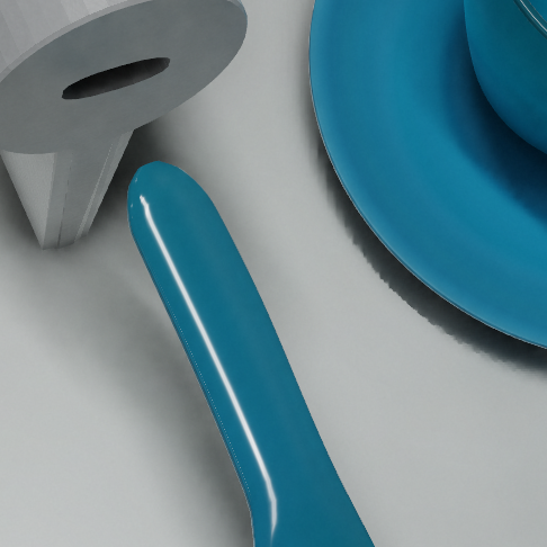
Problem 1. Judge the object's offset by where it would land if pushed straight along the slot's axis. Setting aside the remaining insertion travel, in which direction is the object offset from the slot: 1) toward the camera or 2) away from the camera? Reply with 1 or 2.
2

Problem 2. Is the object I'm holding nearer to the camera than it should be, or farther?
It's farther than it should be.

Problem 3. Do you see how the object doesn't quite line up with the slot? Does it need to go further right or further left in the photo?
It needs to go further right.

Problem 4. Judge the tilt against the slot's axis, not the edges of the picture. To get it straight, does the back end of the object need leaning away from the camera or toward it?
Toward the camera

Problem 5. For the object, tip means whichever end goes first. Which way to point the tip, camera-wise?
Away from the camera.

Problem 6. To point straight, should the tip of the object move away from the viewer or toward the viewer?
away
